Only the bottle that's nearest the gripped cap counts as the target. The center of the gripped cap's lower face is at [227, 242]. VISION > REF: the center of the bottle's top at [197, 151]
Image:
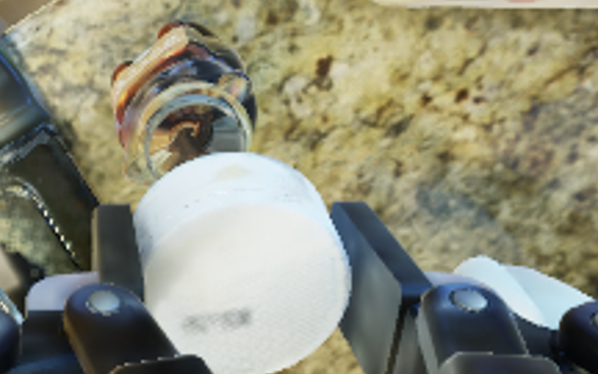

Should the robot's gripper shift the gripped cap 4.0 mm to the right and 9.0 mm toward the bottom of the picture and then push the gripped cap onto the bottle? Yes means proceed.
No. Swing the gripped cap's rear end 3° to the left and 11° toward the top of the picture, pivoting on its leading end. Then make that move, and guide it straight on.
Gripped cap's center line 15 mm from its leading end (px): [239, 284]
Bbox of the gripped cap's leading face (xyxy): [126, 151, 328, 324]
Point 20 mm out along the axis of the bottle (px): [202, 167]
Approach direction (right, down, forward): [0.03, -0.29, 0.96]
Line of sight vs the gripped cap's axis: 33°
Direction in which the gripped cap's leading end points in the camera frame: [-0.02, -0.46, 0.89]

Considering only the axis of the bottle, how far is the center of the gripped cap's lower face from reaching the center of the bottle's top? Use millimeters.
Can't tell exactly at this size: probably 99 to 129 mm. A closer look would settle it.
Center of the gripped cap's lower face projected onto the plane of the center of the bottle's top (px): [185, 124]
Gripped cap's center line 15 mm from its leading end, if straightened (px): [237, 270]
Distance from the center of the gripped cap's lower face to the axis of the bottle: 9.9 mm
